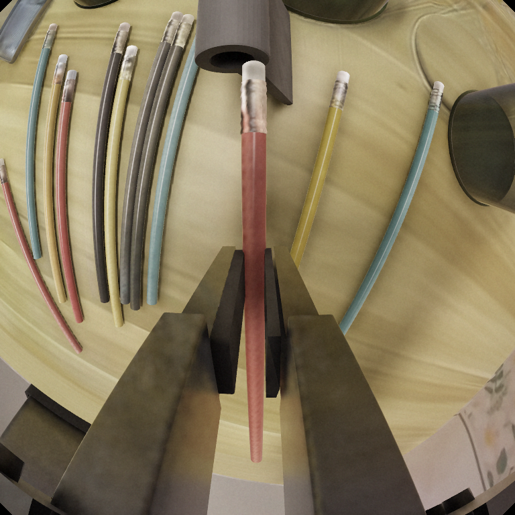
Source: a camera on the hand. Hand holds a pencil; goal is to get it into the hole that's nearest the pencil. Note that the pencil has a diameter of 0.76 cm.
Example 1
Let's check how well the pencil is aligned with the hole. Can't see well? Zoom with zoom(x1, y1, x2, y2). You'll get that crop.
zoom(160, 10, 320, 170)
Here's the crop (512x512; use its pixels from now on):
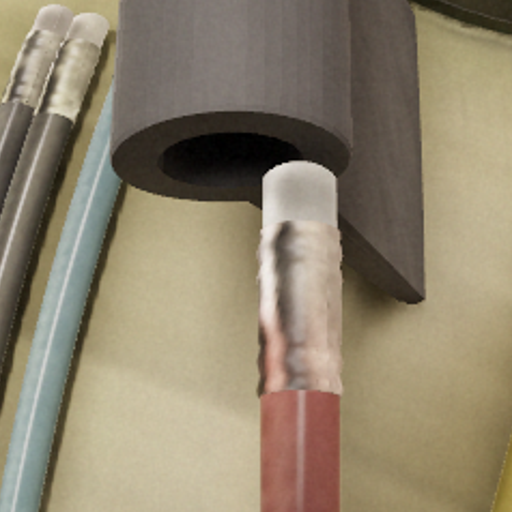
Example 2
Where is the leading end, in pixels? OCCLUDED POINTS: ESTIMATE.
(299, 173)
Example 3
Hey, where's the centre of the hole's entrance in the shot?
(230, 162)
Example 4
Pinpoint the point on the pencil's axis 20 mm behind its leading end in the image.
(299, 366)
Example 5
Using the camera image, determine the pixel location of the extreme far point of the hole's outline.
(233, 187)
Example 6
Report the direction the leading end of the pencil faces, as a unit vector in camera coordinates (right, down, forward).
[0.00, -0.95, -0.30]
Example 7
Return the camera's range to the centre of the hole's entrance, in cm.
8.0 cm
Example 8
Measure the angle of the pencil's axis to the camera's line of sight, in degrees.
63°
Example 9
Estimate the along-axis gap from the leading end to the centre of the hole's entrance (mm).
1 mm
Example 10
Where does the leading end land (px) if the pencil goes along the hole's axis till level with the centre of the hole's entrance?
(299, 162)
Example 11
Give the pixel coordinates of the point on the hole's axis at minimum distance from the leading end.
(230, 173)
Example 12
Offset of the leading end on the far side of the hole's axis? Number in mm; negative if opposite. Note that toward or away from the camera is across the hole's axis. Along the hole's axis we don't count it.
0
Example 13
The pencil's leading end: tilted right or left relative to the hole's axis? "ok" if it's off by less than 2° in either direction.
ok
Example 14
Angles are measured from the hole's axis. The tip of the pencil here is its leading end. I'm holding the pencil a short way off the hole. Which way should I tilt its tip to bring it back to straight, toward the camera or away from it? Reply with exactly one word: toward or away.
toward
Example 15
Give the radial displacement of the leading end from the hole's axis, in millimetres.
6 mm
